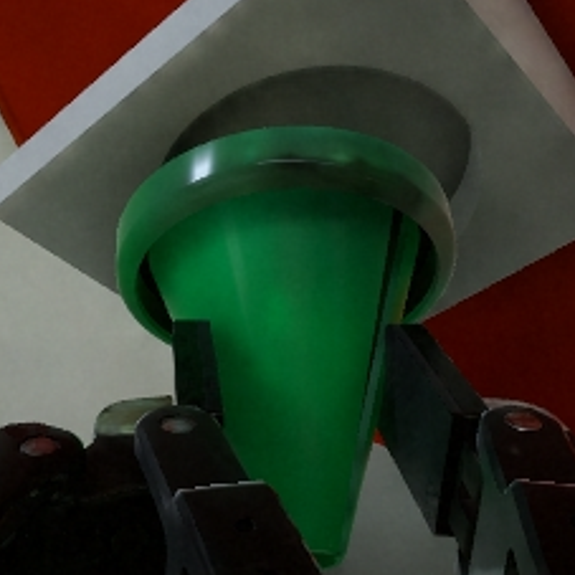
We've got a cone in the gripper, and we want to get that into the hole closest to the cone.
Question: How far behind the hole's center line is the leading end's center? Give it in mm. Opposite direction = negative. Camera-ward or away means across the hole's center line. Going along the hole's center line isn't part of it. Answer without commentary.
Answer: 0.3
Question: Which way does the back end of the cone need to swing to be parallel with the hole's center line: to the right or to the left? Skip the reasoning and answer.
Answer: Right
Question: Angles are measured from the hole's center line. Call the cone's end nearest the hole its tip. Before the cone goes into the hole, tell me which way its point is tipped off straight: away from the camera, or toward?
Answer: Toward
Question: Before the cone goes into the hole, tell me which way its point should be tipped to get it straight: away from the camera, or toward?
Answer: Away
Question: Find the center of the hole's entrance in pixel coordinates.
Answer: x=316, y=204
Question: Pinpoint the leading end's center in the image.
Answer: x=281, y=242
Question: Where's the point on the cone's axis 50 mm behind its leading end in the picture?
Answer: x=301, y=459
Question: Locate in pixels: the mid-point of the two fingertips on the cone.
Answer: x=297, y=370
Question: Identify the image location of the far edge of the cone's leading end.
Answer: x=297, y=329
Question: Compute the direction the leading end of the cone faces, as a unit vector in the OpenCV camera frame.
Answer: [-0.02, -0.83, 0.56]
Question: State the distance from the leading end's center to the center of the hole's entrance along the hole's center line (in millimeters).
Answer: 9.6 mm
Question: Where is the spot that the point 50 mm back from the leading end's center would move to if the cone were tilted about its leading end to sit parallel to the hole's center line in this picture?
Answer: x=308, y=443
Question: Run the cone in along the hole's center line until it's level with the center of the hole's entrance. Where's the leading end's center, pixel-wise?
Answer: x=277, y=211
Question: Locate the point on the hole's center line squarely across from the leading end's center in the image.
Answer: x=321, y=235
